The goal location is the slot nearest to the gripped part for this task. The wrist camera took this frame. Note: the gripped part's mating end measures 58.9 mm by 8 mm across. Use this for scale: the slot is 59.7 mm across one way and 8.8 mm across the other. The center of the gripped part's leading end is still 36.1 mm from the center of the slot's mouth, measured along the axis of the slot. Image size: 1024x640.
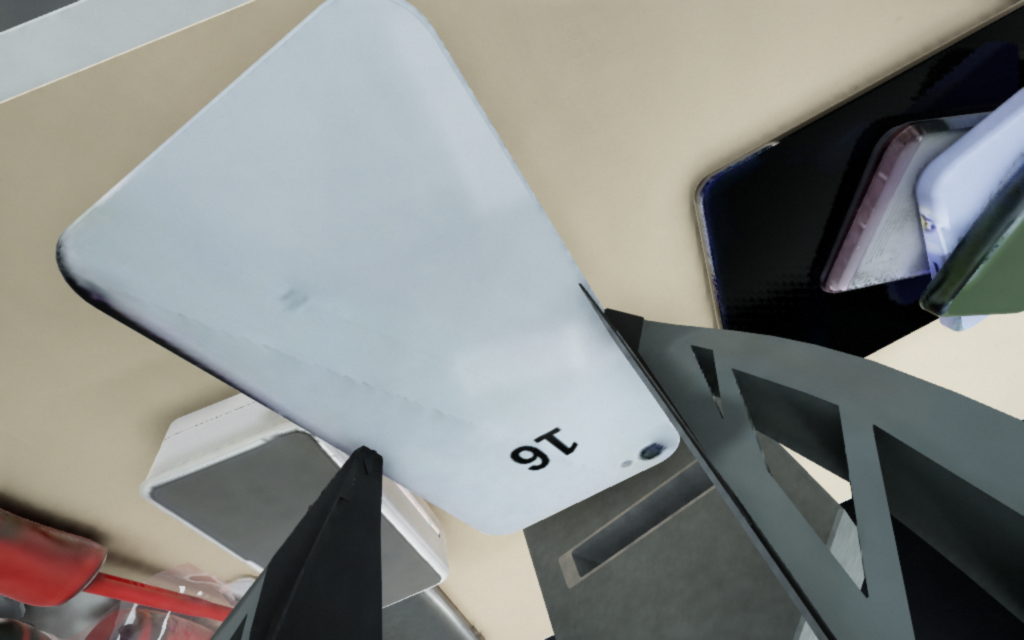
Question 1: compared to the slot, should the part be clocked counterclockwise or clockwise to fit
counterclockwise
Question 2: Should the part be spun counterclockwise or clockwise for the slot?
Counterclockwise
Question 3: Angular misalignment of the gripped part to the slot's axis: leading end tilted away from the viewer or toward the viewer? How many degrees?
Away, 4.9°
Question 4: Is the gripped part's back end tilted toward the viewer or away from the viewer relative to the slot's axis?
Toward
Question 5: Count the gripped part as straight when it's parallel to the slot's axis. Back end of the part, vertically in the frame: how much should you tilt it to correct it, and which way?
7.2°, down
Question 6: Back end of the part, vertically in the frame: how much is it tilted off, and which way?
7.2°, up
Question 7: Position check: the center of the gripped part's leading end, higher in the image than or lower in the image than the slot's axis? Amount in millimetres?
Lower, 1.7 mm
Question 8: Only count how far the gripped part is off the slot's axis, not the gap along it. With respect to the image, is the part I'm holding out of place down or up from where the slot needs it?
down
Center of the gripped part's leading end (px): (583,485)
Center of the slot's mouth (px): (645,515)
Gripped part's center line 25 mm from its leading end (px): (539,445)
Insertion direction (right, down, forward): [0.63, 0.53, 0.56]
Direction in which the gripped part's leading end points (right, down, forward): [0.51, 0.62, 0.59]
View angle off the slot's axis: 28.5°
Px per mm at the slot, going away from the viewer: 3.0
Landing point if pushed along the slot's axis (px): (643,520)
